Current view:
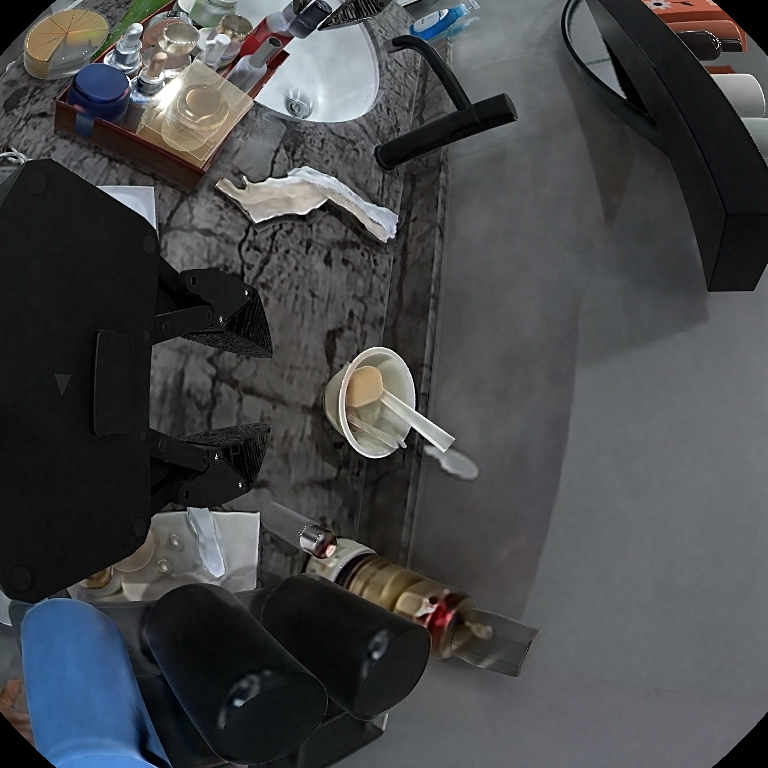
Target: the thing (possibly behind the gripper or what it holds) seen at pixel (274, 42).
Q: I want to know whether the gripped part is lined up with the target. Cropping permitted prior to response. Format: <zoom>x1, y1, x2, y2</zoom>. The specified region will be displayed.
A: <zoom>250, 0, 350, 100</zoom>
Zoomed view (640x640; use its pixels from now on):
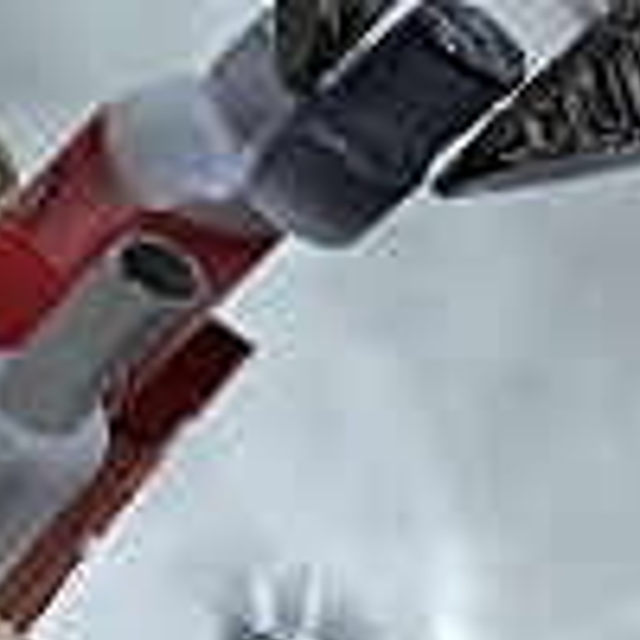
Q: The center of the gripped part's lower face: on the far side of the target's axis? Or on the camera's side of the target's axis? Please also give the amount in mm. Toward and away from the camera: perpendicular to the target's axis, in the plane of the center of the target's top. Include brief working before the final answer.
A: Leading end at (300, 197), target at (159, 270)
Gap along the axis ≈ 21.7 mm
Pushed straight on, it lands at (203, 291)
Its miss has a component of 7.9 px away from the camera
Scale that way ≈ 3.88 px/mm
Offset = 7.9 / 3.88 = 2.0 mm
So: 2.0 mm to the far side
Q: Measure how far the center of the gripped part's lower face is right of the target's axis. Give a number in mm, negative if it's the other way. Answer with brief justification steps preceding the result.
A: Leading end at (300, 197), target at (159, 270)
Gap along the axis ≈ 21.7 mm
Pushed straight on, it lands at (203, 291)
Its miss has a component of 47.4 px right
Scale that way ≈ 6.66 px/mm
Offset = 47.4 / 6.66 = 7.1 mm
So: 7.1
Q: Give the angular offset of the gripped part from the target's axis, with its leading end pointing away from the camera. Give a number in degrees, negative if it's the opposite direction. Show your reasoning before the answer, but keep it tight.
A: Leading end at (300, 197)
30 mm back along its center line: (451, 60)
If it were straight, that would be at (450, 62)
The difference has a component of 2.0 px away from the camera
At about 3.28 px/mm, that's 2.0 / 3.28 = 0.6 mm
Its back end leans asin(0.6 / 30) = 1° that way, so its leading end points towards the camera
So: -1
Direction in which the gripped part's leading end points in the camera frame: [-0.74, 0.02, 0.67]
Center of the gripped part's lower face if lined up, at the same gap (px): (255, 173)
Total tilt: 1°
